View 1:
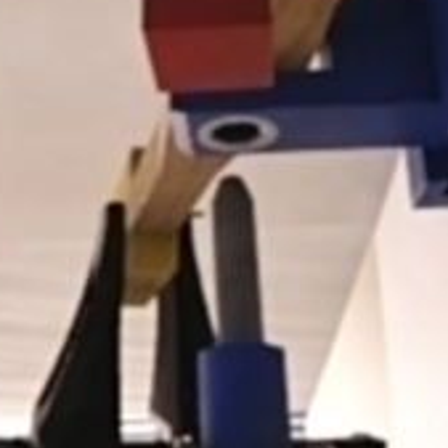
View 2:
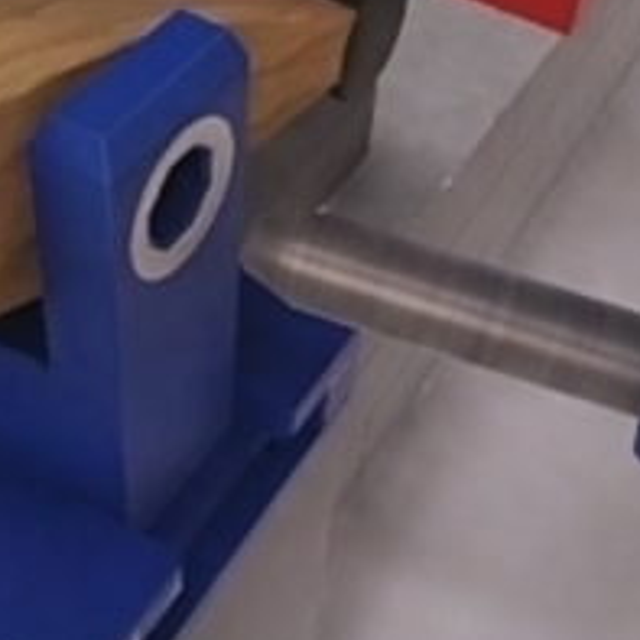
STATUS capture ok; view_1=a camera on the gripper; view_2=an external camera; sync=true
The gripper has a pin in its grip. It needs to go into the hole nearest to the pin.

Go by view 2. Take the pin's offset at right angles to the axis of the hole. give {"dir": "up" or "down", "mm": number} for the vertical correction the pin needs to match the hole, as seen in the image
{"dir": "up", "mm": 0.8}
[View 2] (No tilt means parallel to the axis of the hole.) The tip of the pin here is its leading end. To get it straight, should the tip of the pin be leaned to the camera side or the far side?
Lean it 8° to the far side.
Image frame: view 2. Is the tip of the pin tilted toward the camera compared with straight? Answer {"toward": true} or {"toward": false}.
{"toward": true}
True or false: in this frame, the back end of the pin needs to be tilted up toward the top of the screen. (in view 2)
False
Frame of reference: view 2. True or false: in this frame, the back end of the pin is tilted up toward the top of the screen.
True
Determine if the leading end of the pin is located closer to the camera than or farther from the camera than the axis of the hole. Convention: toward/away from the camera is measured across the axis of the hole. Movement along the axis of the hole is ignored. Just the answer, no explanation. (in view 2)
Closer
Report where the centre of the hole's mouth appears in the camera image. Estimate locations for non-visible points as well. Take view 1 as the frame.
[237, 134]
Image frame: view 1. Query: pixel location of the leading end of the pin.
[231, 179]
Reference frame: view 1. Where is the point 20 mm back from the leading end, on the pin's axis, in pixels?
[237, 277]
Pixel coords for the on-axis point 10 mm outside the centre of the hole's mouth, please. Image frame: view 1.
[240, 184]
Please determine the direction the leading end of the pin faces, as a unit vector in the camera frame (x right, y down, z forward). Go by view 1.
[-0.04, -0.86, 0.50]
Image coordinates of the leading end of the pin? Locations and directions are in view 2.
[250, 241]
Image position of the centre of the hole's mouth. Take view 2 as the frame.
[183, 198]
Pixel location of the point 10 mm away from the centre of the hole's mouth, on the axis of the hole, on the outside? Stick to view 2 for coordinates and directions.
[285, 247]
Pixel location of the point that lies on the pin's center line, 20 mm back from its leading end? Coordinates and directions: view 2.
[487, 317]
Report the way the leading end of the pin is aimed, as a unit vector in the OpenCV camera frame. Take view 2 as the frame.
[-0.95, -0.30, 0.09]
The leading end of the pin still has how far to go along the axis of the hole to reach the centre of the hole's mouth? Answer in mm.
8.0 mm
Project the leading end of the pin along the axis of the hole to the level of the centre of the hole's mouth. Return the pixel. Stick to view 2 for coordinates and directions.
[166, 200]
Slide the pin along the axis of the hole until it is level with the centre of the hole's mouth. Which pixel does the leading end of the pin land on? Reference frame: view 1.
[228, 140]
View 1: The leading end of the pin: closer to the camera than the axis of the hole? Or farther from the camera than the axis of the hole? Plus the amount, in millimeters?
2.6 mm farther
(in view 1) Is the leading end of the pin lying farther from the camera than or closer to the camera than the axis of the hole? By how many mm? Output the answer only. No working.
2.6 mm farther
